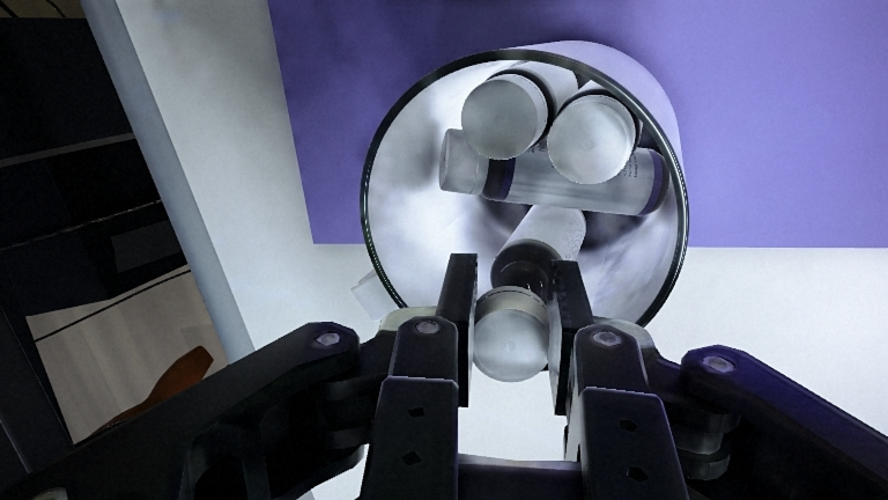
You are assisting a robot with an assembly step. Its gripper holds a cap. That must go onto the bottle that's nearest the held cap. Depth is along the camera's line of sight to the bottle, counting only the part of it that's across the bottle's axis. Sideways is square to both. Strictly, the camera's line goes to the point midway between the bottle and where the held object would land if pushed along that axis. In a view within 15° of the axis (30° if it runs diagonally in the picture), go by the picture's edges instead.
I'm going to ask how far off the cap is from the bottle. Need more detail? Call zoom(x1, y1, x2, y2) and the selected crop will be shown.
zoom(440, 180, 620, 360)
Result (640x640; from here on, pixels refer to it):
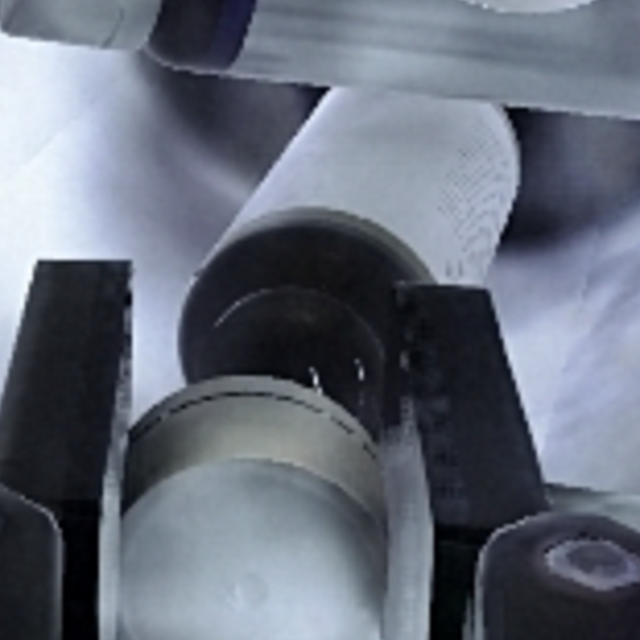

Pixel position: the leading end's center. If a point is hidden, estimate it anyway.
(246, 504)

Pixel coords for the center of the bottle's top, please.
(284, 395)

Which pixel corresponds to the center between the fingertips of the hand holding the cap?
(252, 393)

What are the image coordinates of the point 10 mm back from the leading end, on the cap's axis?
(247, 569)

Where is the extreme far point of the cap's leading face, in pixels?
(188, 618)

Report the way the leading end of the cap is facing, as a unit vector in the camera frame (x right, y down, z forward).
[0.10, -0.35, 0.93]

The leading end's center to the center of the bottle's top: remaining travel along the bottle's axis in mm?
21.3 mm

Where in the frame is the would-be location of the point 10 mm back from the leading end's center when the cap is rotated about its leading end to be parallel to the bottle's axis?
(214, 567)

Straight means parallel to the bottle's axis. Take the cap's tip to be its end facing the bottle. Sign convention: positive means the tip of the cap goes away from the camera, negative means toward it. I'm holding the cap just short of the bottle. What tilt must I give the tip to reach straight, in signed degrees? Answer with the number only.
-6

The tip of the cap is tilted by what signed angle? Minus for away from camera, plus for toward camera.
-6°

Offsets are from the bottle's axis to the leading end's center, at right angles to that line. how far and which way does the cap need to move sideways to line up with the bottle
1.5 mm left

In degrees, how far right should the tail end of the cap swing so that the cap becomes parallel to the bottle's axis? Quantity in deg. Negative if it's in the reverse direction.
-12

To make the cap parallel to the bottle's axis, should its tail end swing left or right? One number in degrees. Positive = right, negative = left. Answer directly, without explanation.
-12
